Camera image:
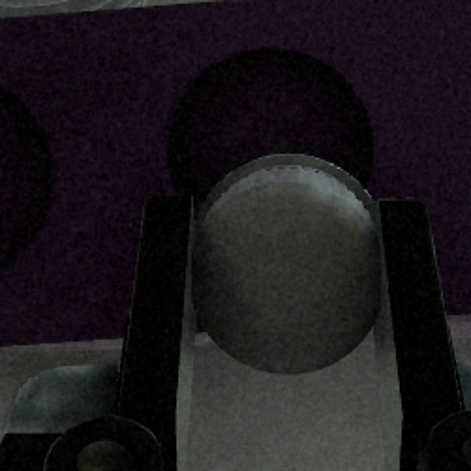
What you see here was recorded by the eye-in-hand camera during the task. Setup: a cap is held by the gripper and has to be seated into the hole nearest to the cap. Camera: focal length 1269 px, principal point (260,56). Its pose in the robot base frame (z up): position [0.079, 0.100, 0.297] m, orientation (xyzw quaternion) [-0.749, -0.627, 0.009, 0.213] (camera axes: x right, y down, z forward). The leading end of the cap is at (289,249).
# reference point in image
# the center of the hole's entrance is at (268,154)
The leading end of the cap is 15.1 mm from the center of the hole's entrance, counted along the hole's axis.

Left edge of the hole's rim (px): (159,154)
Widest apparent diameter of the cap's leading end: 195 px
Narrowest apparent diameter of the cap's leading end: 190 px
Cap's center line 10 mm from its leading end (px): (287,267)
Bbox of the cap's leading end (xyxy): [191, 152, 387, 344]
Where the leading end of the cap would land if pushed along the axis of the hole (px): (290,235)
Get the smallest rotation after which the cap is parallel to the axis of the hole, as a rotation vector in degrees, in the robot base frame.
[-2, -6, -2]
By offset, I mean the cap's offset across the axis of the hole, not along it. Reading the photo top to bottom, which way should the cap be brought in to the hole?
Toward the top
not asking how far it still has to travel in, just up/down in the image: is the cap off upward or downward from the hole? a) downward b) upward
a
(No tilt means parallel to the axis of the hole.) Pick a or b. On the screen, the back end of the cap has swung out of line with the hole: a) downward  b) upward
a
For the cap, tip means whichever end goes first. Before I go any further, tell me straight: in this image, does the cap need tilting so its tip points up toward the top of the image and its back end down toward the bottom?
No
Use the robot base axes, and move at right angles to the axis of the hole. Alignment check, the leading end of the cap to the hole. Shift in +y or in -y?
-y
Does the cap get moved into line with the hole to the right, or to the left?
left
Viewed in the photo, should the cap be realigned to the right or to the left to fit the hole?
Left
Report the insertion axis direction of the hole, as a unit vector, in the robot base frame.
[-0.26, 0.34, -0.90]
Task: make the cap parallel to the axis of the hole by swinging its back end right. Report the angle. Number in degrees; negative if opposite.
0
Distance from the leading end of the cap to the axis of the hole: 12.8 mm
